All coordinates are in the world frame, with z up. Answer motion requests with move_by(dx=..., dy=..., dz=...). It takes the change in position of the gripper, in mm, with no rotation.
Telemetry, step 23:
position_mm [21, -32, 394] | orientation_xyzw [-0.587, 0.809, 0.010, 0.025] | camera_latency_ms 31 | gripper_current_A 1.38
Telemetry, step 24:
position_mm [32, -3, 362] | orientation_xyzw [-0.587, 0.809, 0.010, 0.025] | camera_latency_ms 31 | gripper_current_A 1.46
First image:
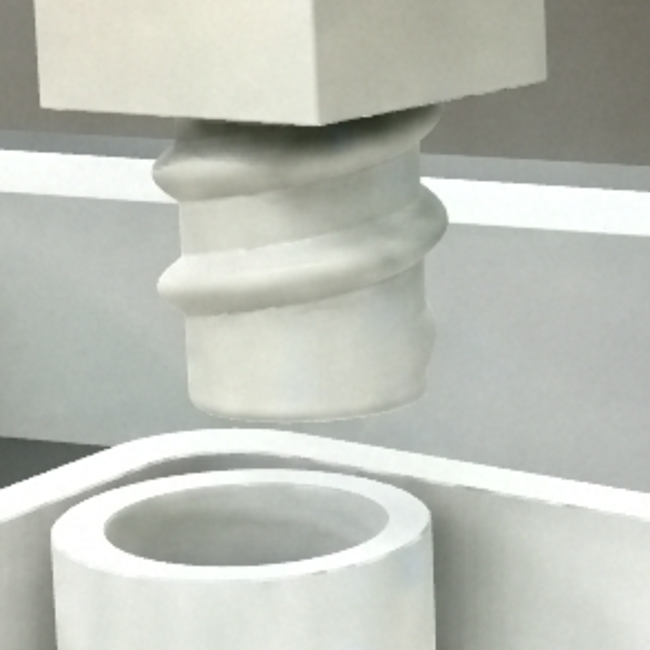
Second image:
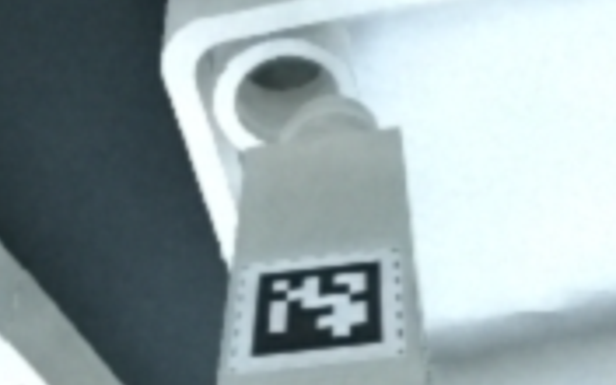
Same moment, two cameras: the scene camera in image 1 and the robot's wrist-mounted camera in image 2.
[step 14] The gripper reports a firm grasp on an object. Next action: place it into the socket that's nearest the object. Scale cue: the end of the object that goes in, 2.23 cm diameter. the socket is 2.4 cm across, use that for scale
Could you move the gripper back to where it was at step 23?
move_by(dx=-11, dy=-29, dz=32)

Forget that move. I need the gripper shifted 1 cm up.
move_by(dx=0, dy=0, dz=10)

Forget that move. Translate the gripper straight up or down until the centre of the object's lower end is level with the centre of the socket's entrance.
move_by(dx=0, dy=0, dz=-13)
